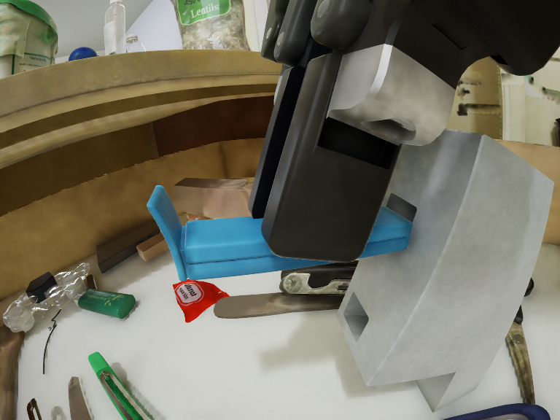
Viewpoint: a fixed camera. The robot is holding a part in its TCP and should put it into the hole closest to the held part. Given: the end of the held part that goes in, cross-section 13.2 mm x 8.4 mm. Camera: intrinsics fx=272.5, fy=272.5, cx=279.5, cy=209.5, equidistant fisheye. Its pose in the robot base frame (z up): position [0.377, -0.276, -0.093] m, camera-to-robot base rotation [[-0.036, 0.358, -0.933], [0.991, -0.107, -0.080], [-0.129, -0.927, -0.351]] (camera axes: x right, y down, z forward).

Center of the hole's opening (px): (397, 216)
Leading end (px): (396, 226)
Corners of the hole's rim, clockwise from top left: (390, 192), (417, 208), (403, 244), (379, 223)
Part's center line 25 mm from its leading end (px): (315, 235)
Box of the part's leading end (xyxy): [380, 205, 414, 250]
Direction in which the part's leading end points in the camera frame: [0.96, -0.06, 0.28]
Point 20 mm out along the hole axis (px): (337, 203)
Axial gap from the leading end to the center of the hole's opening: 2.3 mm
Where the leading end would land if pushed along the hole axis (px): (402, 228)

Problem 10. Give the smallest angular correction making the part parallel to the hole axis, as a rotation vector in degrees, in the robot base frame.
[-11, -5, -10]

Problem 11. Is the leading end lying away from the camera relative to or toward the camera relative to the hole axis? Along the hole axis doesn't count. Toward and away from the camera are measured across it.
Toward

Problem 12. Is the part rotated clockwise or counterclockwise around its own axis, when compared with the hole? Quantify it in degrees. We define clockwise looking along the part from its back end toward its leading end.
1° clockwise

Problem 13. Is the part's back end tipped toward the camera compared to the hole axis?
Yes

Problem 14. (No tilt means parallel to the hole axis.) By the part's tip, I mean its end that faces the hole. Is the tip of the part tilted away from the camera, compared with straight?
Yes

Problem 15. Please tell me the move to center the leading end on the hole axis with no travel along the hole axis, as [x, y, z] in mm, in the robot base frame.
[-4.6, 0.0, 1.7]

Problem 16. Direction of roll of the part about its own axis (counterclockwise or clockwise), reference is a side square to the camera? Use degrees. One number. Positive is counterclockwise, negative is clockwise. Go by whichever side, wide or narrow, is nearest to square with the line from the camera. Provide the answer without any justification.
-28

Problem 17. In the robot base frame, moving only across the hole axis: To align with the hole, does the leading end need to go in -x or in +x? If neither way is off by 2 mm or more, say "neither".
-x

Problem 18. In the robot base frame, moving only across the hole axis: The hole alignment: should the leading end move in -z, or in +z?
+z
